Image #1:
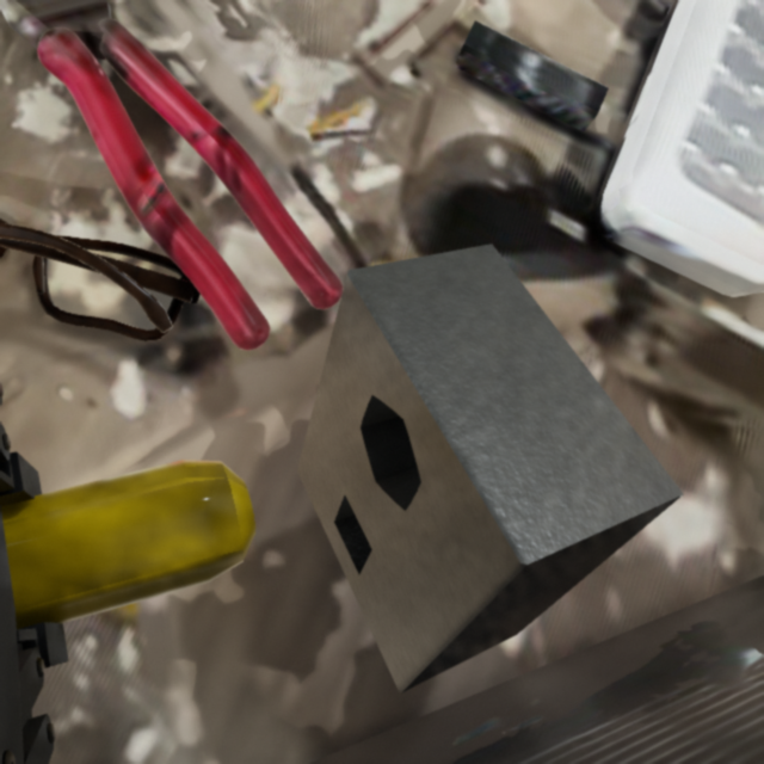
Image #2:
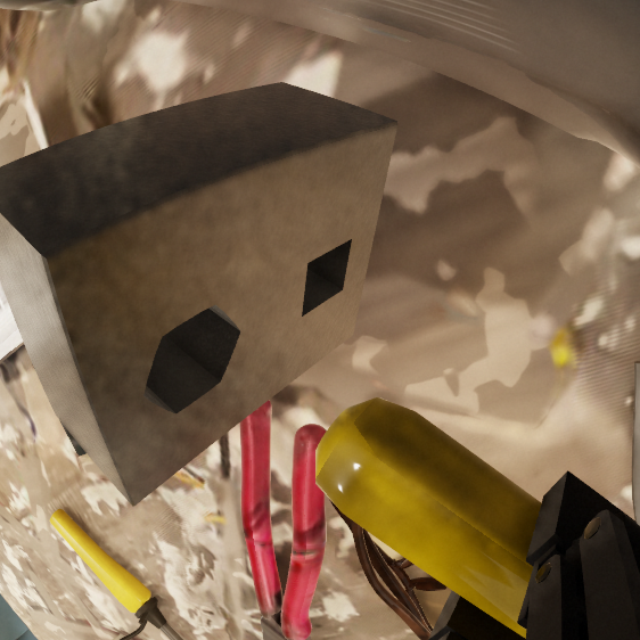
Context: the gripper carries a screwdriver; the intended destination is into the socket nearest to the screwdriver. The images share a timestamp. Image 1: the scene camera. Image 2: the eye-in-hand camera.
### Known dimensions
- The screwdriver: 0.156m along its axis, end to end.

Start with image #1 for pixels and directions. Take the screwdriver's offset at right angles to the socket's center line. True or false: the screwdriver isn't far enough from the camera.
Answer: False

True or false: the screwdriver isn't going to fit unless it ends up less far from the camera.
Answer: True

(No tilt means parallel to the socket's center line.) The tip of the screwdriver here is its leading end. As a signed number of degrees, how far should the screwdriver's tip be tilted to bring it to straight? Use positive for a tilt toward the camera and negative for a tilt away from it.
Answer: -7.3°

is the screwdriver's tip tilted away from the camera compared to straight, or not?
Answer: no

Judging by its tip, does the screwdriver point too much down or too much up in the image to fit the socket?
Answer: down

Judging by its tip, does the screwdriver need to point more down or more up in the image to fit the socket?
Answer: up
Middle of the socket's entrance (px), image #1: (388, 452)
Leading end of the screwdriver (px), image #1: (249, 507)
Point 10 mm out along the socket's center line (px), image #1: (350, 465)
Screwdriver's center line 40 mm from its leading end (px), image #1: (57, 554)
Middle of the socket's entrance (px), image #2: (194, 361)
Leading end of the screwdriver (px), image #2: (333, 430)
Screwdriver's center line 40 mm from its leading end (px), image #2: (491, 545)
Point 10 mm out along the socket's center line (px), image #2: (224, 386)
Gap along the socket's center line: 32.6 mm
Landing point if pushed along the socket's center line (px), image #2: (224, 347)
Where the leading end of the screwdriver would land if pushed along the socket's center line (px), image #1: (376, 465)
